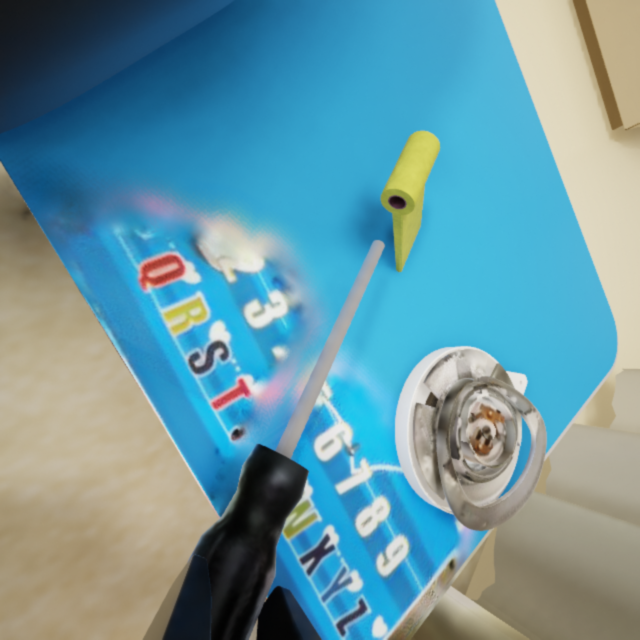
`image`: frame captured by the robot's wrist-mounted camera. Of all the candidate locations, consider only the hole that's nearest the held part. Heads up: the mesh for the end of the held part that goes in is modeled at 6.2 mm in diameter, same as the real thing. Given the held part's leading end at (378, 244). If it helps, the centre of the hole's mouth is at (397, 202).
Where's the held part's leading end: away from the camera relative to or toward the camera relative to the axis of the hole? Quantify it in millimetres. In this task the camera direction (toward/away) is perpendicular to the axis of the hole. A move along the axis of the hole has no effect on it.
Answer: away, 5.5 mm
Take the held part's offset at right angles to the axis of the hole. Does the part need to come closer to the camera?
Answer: Yes.
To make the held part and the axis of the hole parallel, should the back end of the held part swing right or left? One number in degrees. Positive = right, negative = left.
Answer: 0
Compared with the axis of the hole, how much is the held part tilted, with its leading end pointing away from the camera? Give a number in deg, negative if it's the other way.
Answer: +9
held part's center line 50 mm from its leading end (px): (341, 326)
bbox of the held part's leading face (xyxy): [372, 239, 384, 248]
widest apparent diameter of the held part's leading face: 12 px
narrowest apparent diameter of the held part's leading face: 9 px
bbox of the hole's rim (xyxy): [389, 196, 405, 208]
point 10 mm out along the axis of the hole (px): (390, 217)
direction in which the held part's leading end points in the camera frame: [0.39, -0.80, 0.46]
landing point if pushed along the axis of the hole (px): (394, 209)
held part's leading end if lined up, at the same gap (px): (381, 237)
